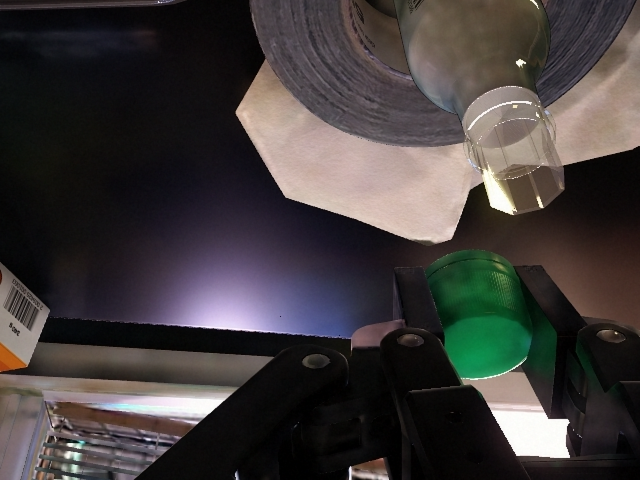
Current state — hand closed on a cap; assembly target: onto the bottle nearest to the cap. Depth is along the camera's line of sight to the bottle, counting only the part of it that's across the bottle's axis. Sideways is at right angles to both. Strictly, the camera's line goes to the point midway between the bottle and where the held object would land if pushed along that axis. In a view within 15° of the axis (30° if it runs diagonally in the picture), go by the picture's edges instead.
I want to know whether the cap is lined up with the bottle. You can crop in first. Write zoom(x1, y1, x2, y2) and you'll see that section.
zoom(250, 60, 640, 450)
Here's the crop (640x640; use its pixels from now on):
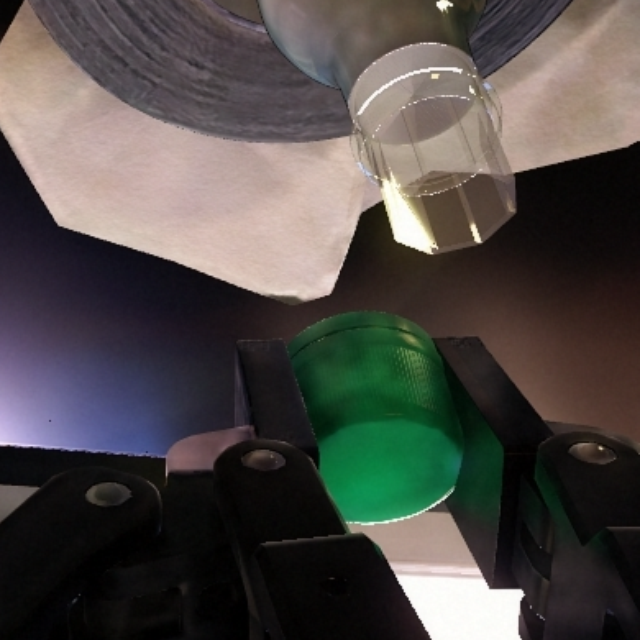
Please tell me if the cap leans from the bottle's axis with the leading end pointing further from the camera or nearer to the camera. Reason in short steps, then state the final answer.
If it were straight, the cap would be seen about 55° from end-on
It's seen about 46° from end-on
Its tail end leans 55 - 46 = 9° nearer to the camera, so its leading end points further from the camera
So: further
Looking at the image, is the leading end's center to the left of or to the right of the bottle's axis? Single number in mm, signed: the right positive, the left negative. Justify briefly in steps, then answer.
Leading end at (355, 370), bottle at (453, 210)
Gap along the axis ≈ 22.3 mm
Pushed straight on, it lands at (331, 265)
Its miss has a component of 131.7 px to the left
Scale that way ≈ 6.21 px/mm
Offset = 131.7 / 6.21 = 21.2 mm
So: -21.2
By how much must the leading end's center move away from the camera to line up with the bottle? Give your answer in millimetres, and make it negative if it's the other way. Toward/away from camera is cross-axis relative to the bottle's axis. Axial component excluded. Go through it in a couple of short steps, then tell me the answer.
Leading end at (355, 370), bottle at (453, 210)
Gap along the axis ≈ 22.3 mm
Pushed straight on, it lands at (331, 265)
Its miss has a component of 20.4 px further from the camera
Scale that way ≈ 3.97 px/mm
Offset = 20.4 / 3.97 = 5.1 mm
So: -5.1
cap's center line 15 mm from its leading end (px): (372, 442)
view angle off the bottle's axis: 48°
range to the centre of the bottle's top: 18.0 cm
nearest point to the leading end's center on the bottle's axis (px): (489, 316)
